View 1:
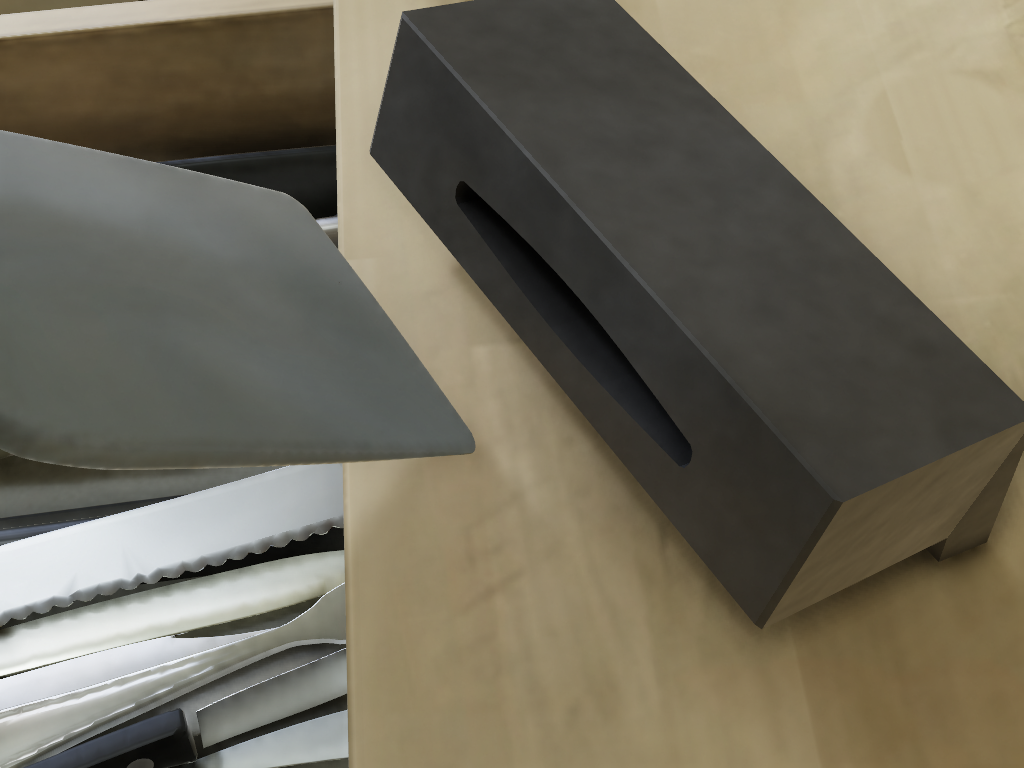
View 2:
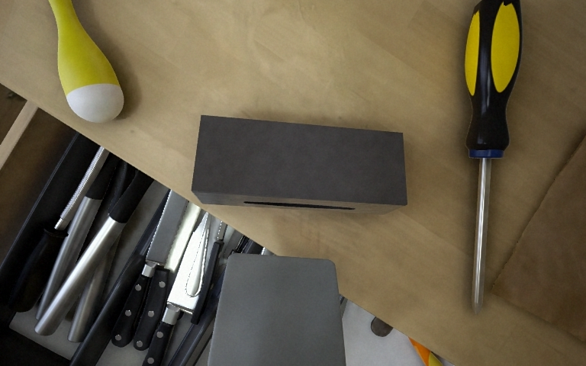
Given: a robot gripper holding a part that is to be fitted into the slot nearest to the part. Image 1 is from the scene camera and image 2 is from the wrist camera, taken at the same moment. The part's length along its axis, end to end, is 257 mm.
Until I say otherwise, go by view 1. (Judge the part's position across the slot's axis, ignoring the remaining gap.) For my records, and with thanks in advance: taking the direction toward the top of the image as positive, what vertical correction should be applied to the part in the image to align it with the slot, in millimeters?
-7 mm
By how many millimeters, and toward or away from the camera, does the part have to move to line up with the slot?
4 mm toward the camera.
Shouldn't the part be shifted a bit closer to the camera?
Yes
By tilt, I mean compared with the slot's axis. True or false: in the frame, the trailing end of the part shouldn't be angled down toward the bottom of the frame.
False
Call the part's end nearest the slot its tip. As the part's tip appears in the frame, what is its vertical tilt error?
Tip tilted down
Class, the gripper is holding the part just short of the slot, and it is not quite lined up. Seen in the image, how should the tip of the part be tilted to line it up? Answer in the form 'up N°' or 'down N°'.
up 14°
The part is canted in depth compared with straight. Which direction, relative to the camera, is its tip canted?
Away from the camera
